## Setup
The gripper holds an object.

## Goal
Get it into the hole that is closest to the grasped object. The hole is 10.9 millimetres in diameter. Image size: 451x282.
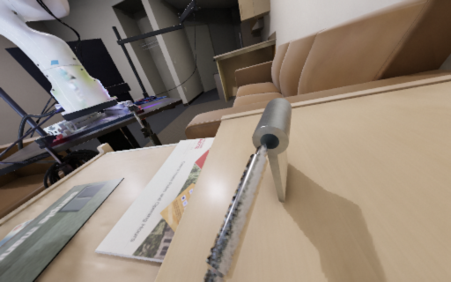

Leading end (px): (264, 143)
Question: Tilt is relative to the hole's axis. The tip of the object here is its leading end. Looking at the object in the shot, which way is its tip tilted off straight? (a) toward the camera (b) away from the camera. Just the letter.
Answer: a
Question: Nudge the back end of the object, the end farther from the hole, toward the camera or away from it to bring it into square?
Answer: Toward the camera
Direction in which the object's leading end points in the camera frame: [0.43, -0.68, 0.60]
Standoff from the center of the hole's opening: 4.9 mm
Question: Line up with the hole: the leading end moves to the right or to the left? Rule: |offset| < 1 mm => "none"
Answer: Right
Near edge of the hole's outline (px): (271, 134)
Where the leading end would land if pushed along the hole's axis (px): (266, 139)
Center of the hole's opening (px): (269, 141)
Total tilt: 10 degrees
